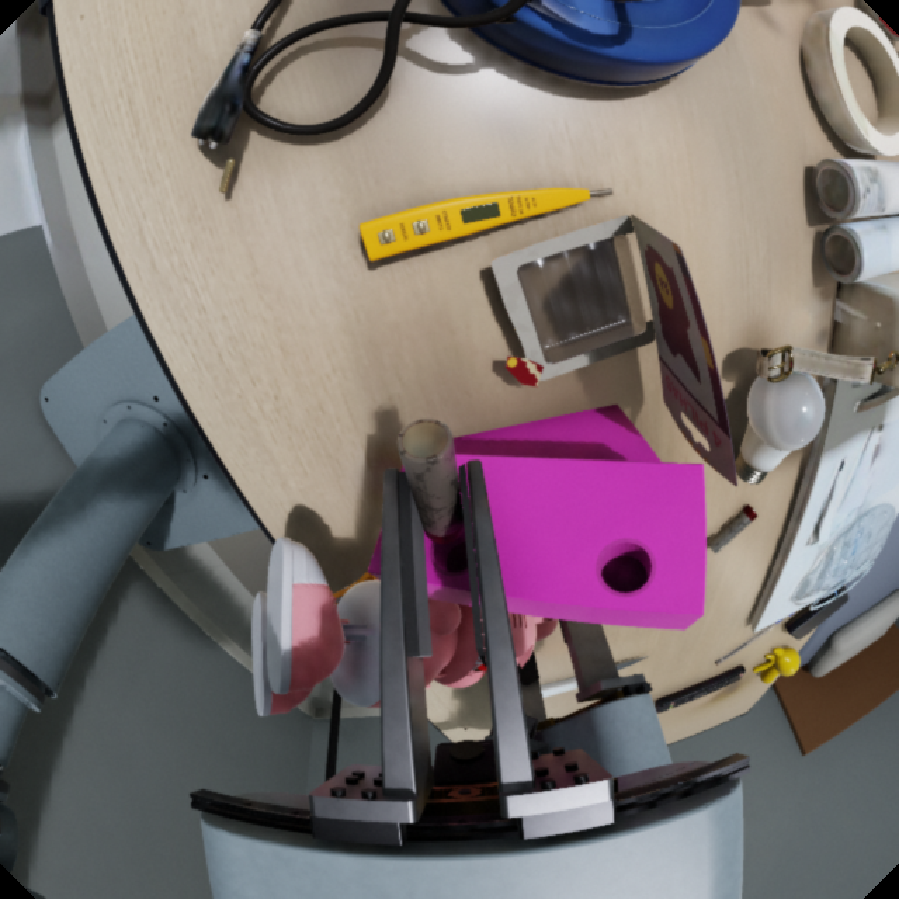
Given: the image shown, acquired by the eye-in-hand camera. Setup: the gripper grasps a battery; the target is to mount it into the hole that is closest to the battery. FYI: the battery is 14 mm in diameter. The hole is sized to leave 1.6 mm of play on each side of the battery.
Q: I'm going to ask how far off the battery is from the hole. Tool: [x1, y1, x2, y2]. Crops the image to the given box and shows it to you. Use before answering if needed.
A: [330, 450, 530, 650]
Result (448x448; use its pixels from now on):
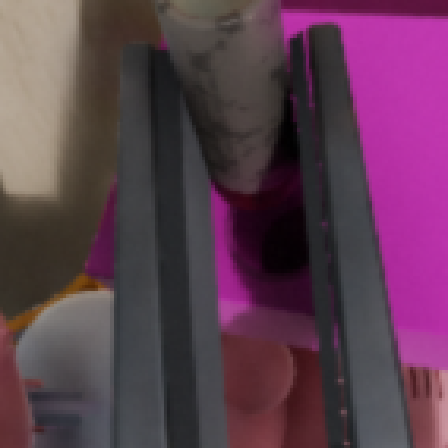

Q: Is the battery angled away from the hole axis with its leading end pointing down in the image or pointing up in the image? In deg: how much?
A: 2° down

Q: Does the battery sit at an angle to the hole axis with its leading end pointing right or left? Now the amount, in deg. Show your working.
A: Leading end at (256,173)
30 mm back along its center line: (233,72)
If it were straight, that would be at (179,83)
The difference has a component of 51.9 px right
At about 7.35 px/mm, that's 51.9 / 7.35 = 7.1 mm
Its back end leans asin(7.1 / 30) = 14° that way, so its leading end points left
So: 14° left

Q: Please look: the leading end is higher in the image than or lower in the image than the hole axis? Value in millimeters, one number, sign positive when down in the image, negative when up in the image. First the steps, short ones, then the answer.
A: Leading end at (256,173), hole at (283,223)
Gap along the axis ≈ 10.6 mm
Pushed straight in, it lands at (278,198)
Its miss has a component of 25.8 px up in the image
Scale that way ≈ 5.63 px/mm
Offset = 25.8 / 5.63 = 4.6 mm
So: -4.6
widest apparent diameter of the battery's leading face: 88 px
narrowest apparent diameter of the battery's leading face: 77 px
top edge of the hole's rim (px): (282,175)
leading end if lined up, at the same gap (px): (261,200)
